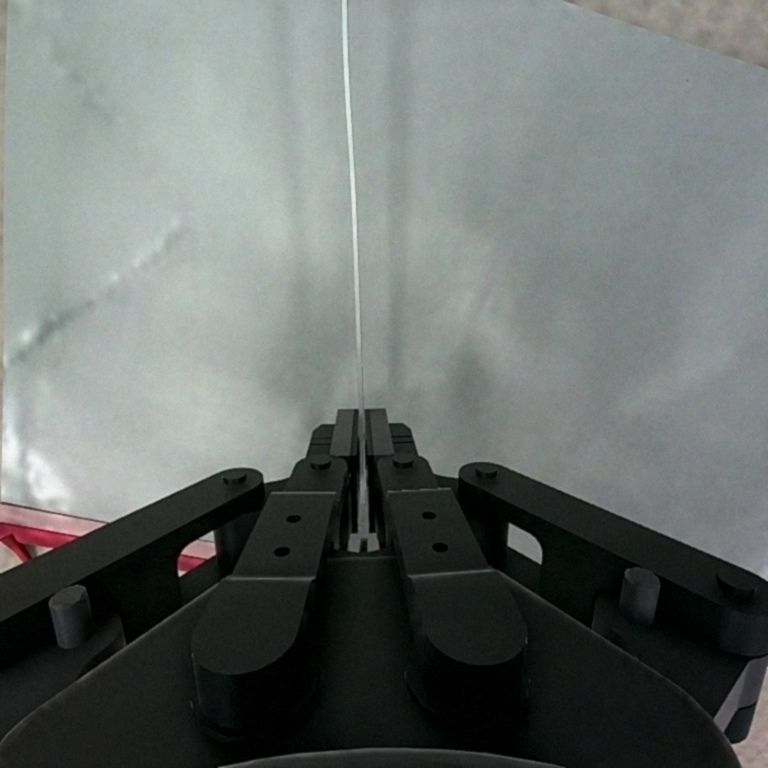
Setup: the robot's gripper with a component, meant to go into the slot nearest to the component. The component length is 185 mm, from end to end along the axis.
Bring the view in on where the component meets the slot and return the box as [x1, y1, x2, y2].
[240, 340, 490, 590]
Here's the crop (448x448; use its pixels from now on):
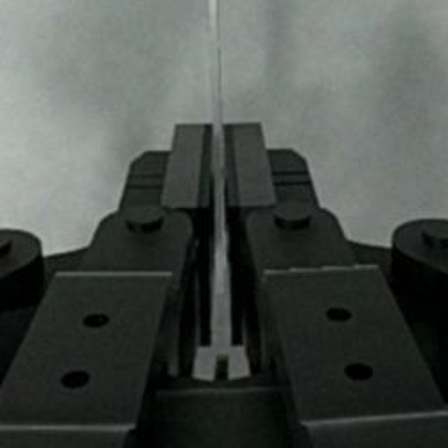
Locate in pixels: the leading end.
(220, 289)
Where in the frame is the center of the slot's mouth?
(220, 382)
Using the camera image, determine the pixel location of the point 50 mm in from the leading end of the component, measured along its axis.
(212, 32)
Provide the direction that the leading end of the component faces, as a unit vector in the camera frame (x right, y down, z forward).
[0.01, 0.94, 0.33]
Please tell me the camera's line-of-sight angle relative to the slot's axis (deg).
52°
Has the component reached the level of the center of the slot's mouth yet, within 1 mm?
No
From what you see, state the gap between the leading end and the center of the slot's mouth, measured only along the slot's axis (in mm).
18.9 mm
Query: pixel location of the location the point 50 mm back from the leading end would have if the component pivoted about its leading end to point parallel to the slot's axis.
(219, 31)
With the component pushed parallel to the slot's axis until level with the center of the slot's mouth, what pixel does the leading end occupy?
(221, 373)
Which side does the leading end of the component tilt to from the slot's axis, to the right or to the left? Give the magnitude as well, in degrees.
Right, 1°
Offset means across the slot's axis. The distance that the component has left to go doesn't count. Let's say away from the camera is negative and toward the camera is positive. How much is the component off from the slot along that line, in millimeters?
-2.6 mm
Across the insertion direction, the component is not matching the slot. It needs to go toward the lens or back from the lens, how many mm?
Toward the lens, 2.6 mm.
